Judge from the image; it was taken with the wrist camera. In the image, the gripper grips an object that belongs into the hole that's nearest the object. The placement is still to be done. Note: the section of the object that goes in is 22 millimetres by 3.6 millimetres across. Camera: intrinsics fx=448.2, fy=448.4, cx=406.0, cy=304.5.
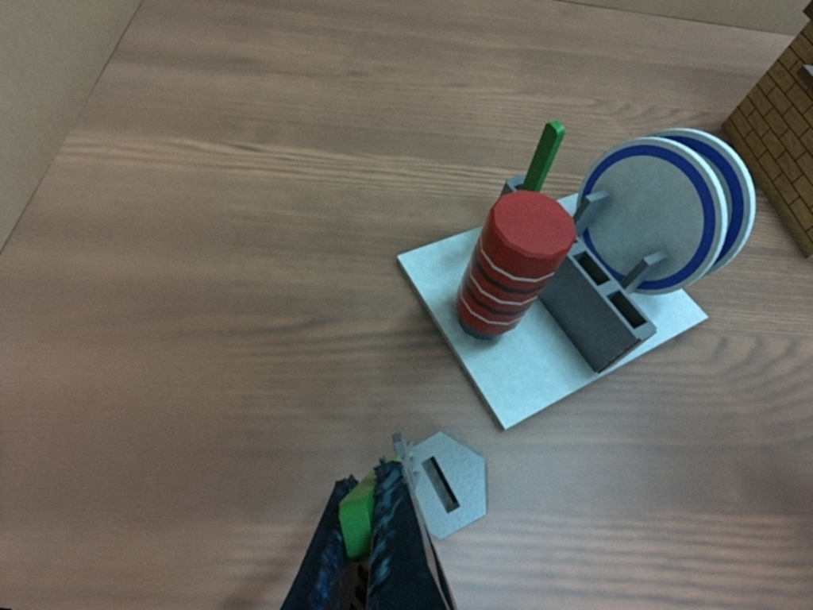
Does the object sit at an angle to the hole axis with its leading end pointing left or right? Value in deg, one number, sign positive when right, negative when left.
-6.0
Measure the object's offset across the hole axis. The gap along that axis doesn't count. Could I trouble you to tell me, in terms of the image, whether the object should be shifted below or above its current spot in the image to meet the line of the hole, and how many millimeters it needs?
Below, 15.9 mm
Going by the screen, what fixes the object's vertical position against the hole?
Bring it lower
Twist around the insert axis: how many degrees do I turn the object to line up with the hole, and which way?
15.1°, counterclockwise
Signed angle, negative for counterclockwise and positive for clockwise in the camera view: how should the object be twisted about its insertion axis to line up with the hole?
-15.1°
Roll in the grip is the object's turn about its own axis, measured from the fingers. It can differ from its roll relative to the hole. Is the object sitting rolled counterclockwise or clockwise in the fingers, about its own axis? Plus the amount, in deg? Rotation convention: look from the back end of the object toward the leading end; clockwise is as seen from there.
clockwise, 0.6°
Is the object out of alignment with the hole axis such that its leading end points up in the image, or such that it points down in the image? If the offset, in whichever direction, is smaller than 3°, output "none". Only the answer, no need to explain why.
up
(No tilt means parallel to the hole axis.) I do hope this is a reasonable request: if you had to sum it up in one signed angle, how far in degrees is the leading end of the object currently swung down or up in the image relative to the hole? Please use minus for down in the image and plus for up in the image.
+4.2°
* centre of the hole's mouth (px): (440, 484)
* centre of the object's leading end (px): (410, 451)
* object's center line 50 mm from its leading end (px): (396, 472)
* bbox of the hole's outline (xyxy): [420, 455, 460, 514]
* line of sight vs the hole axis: 10.7°
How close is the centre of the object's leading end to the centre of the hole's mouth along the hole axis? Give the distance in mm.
Hard to tell when looking along the axis: probably 17 to 41 mm. A look from the side would help.
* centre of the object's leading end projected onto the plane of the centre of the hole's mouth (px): (418, 448)
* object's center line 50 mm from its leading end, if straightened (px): (381, 461)
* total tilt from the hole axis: 7.3°
